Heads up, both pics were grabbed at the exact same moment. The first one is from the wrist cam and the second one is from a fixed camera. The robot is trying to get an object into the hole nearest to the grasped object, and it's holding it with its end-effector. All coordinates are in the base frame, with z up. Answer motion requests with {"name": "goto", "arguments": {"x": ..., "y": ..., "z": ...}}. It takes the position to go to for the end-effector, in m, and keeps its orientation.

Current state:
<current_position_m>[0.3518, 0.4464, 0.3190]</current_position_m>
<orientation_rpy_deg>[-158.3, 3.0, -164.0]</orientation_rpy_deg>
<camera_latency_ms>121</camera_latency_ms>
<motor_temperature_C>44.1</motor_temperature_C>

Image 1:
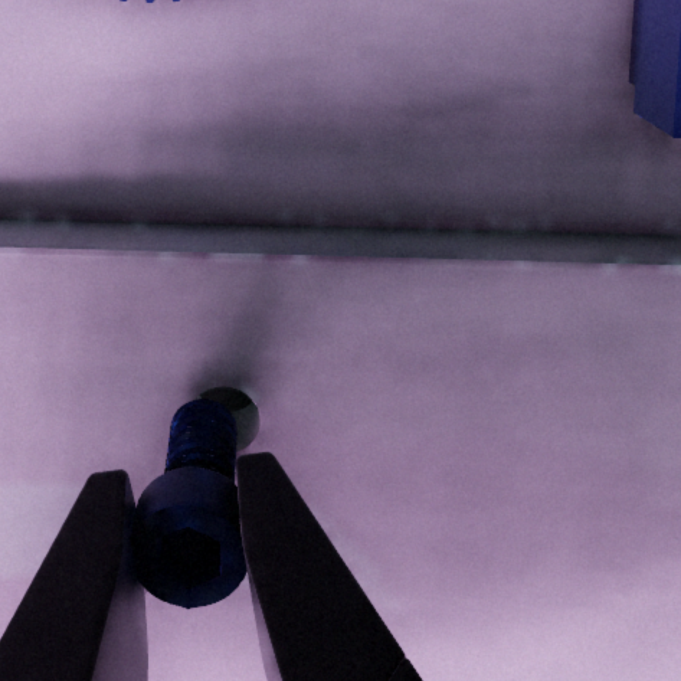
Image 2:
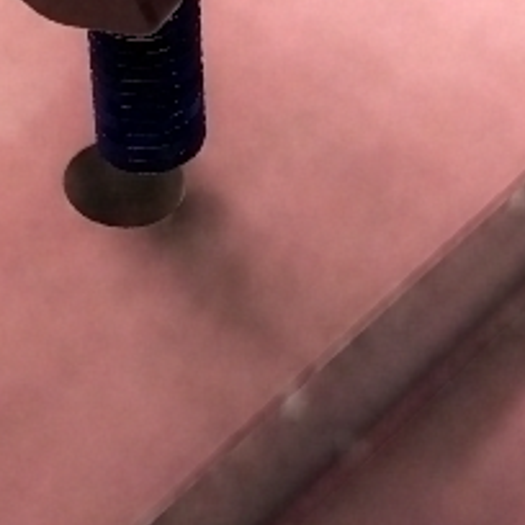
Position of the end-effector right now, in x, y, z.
[0.3518, 0.4464, 0.3190]
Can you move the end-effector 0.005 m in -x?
{"name": "goto", "arguments": {"x": 0.3468, "y": 0.4464, "z": 0.3190}}
